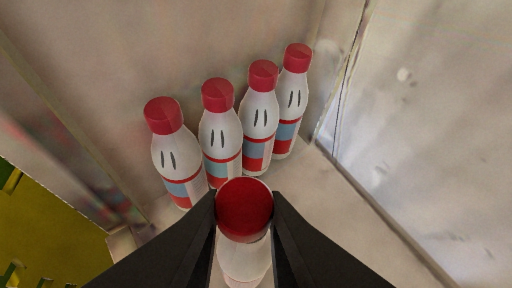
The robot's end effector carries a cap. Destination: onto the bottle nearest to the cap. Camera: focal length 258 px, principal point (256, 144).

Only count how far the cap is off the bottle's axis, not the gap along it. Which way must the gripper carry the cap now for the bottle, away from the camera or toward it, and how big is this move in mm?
Away from the camera, 4.0 mm.
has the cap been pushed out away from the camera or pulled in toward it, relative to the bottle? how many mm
pulled in toward the camera, 4.0 mm
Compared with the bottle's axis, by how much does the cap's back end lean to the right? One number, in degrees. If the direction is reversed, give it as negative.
0
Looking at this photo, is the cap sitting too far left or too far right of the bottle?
It's sitting too far left.
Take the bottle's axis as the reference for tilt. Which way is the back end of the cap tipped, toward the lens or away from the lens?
Toward the lens
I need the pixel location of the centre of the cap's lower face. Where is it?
(243, 213)
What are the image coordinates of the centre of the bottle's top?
(248, 222)
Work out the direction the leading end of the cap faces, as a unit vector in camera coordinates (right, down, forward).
[-0.05, 0.49, 0.87]
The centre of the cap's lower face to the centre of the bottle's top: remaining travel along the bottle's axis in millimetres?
24.9 mm
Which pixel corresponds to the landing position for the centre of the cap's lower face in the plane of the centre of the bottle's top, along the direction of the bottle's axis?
(242, 229)
